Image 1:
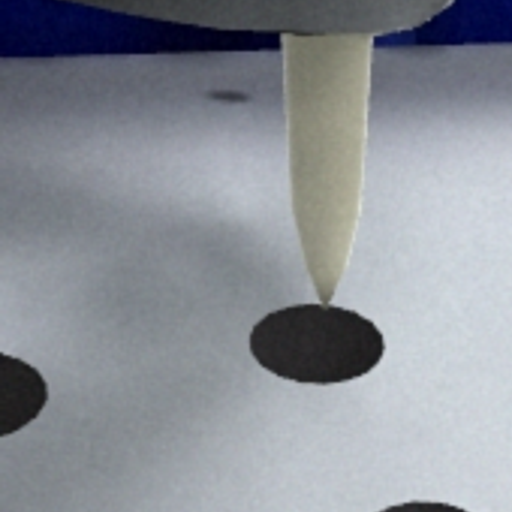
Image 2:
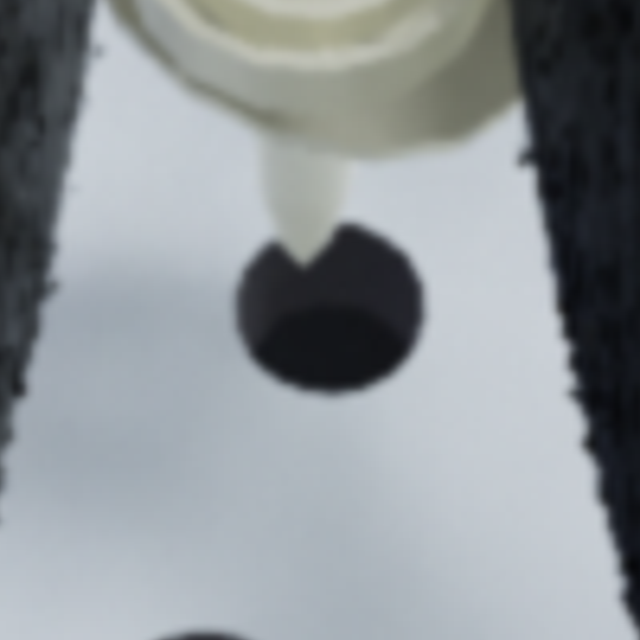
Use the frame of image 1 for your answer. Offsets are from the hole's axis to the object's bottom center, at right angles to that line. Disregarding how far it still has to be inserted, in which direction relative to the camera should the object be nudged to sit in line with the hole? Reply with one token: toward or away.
toward
